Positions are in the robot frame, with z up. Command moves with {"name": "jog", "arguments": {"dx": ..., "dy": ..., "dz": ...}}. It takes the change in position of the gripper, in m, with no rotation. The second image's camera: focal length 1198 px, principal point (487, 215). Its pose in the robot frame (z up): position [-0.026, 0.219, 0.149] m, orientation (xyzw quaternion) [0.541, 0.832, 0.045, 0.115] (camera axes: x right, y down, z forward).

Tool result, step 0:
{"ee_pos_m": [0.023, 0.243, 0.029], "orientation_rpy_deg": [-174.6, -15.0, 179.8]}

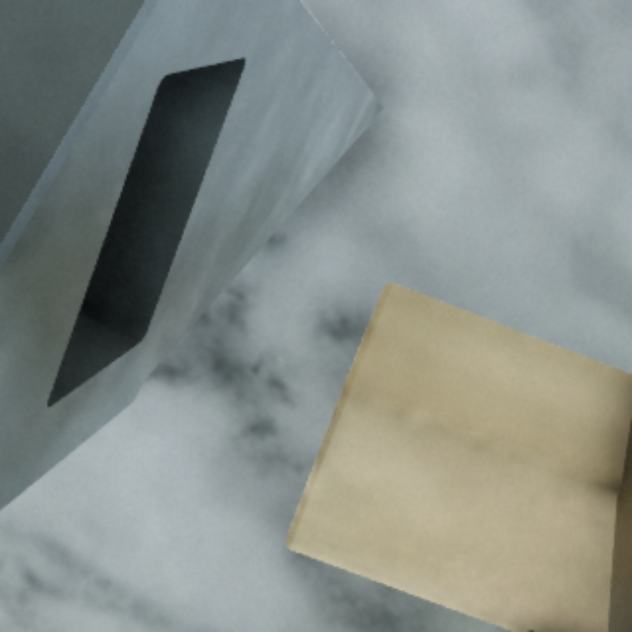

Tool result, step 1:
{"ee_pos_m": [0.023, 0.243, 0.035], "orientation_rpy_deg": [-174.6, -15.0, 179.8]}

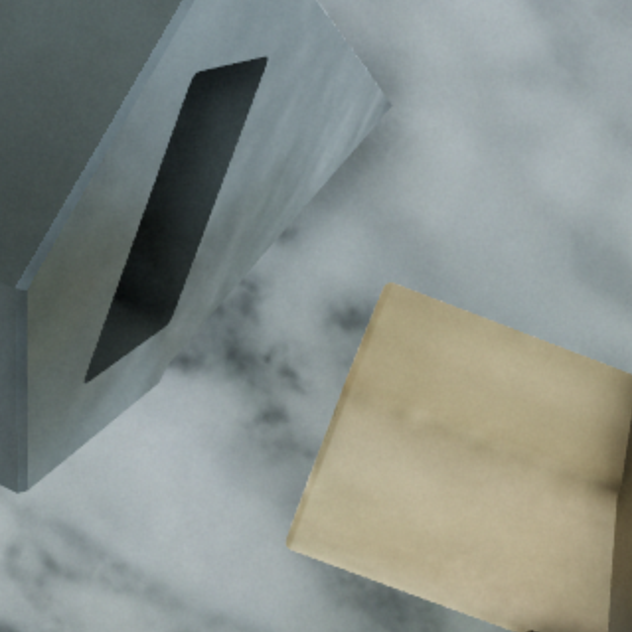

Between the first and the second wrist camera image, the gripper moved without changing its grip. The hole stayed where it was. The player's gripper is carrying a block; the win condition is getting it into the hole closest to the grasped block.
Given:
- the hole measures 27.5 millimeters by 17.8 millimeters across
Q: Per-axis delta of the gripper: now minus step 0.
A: [0.000, 0.000, 0.006]
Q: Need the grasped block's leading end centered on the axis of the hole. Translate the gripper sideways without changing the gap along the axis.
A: {"name": "jog", "arguments": {"dx": -0.016, "dy": 0.000, "dz": 0.011}}
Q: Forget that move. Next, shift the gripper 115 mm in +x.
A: {"name": "jog", "arguments": {"dx": 0.115, "dy": 0.000, "dz": 0.000}}
